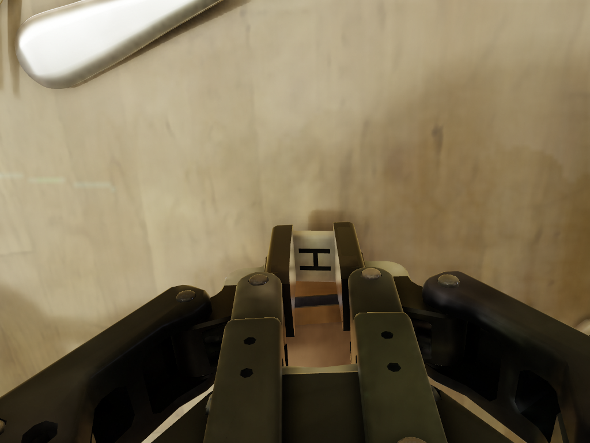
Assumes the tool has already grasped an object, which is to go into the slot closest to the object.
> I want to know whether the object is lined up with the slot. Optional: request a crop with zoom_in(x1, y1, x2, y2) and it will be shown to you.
zoom_in(270, 210, 380, 320)
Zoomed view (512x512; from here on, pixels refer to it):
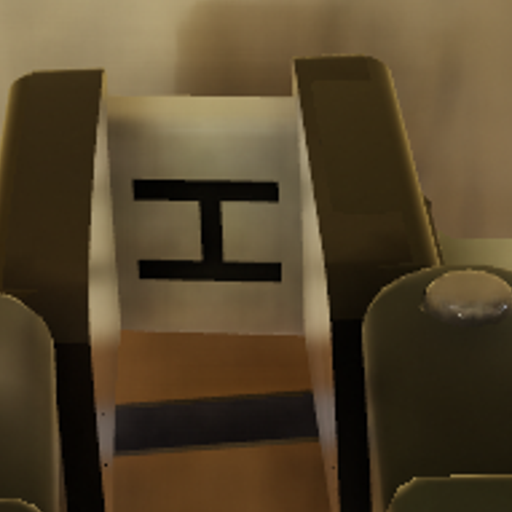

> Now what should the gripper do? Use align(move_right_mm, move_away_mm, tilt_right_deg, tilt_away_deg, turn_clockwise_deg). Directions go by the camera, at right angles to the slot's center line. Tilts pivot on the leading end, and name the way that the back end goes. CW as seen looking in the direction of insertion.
align(0.4, -0.9, 0, 1, -11)

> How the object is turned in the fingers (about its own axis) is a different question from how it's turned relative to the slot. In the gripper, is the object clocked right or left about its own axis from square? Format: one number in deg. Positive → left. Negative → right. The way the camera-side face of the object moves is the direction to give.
+8

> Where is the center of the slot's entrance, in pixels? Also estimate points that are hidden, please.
[224, 422]

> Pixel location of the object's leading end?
[214, 323]

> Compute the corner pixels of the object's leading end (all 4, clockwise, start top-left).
[101, 304], [335, 310], [332, 342], [91, 335]

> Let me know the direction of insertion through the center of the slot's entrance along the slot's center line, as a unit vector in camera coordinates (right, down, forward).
[0.06, 0.92, 0.40]

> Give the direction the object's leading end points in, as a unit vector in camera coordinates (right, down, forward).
[0.06, 0.91, 0.42]

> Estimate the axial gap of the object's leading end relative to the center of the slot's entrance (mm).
8.7 mm

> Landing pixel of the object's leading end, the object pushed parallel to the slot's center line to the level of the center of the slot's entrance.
[218, 416]

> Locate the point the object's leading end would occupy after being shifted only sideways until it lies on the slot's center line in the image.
[219, 328]
